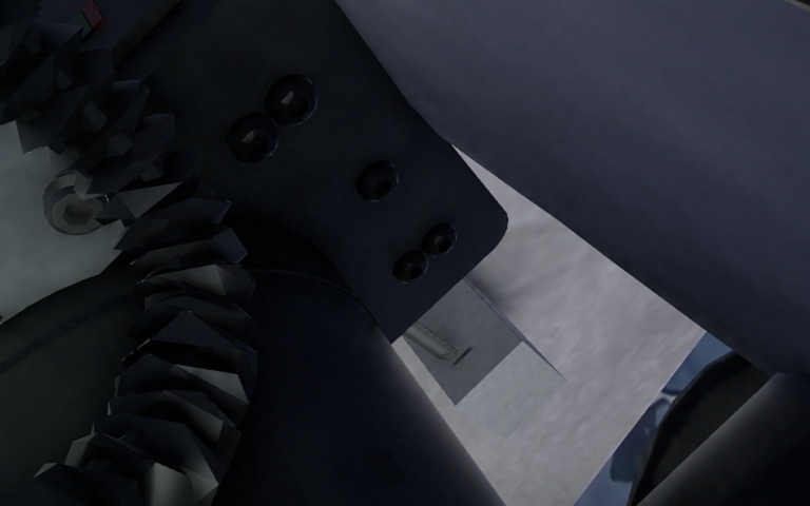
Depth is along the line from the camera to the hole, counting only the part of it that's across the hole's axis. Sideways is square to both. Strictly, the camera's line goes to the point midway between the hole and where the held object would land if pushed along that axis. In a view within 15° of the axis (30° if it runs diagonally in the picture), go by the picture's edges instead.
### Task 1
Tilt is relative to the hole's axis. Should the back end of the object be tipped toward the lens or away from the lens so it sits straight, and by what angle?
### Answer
Away from the lens, 6°
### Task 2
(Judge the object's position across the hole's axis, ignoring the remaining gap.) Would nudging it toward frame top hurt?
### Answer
No
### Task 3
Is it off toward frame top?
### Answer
No
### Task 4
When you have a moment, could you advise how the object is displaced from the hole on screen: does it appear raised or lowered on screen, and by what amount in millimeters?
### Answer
Lowered, 3.5 mm
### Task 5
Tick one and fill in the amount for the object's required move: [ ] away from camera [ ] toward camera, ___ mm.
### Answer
Toward camera, 2.7 mm
